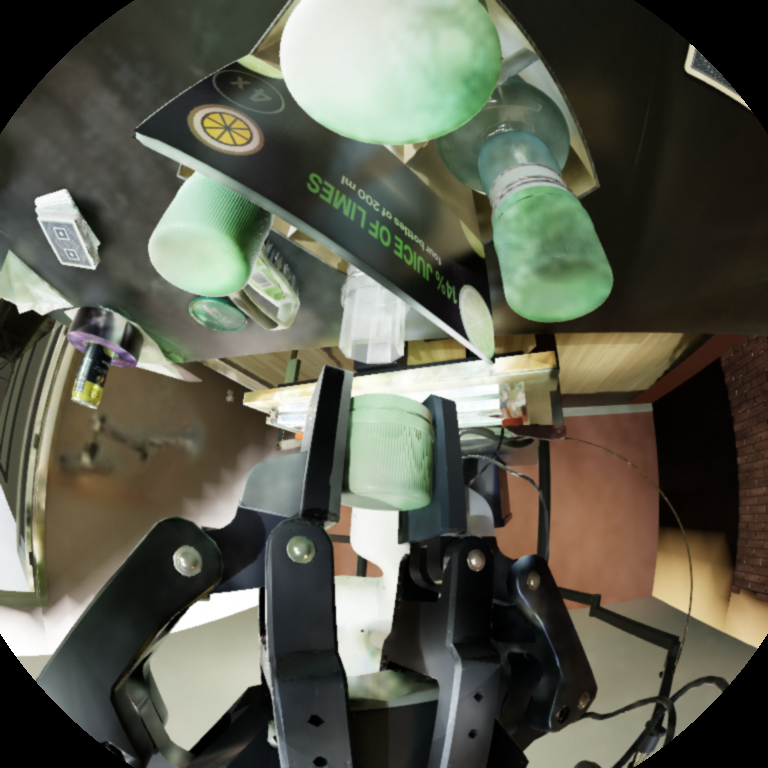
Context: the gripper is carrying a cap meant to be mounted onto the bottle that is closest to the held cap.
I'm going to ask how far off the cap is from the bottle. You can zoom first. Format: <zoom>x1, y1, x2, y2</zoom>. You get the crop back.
<zoom>250, 240, 580, 570</zoom>
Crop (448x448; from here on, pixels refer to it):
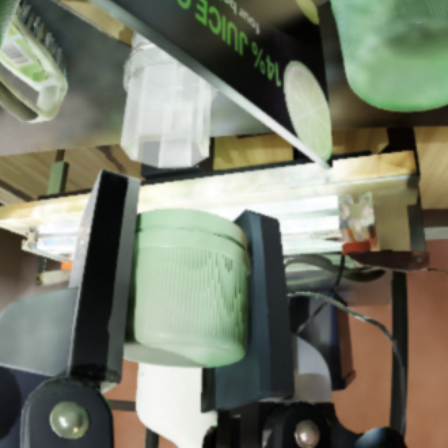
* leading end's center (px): (182, 240)
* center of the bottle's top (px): (164, 151)
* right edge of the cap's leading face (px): (245, 245)
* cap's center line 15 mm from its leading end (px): (176, 314)
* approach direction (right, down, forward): [0.06, -0.94, 0.34]
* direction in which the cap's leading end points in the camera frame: [0.06, -0.84, 0.54]
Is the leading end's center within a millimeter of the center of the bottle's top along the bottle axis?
no
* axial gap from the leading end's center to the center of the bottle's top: 23.2 mm
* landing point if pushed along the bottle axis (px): (188, 134)
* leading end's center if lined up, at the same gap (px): (157, 248)
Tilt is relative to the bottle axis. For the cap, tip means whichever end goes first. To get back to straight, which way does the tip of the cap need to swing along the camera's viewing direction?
Toward the camera
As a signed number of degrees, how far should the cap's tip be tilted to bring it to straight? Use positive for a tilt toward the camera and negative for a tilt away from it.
+12.8°
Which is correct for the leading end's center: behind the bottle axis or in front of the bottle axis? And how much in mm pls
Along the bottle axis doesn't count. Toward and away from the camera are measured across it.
in front, 9.4 mm
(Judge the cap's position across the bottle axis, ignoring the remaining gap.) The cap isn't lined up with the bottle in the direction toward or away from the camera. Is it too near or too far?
Too near
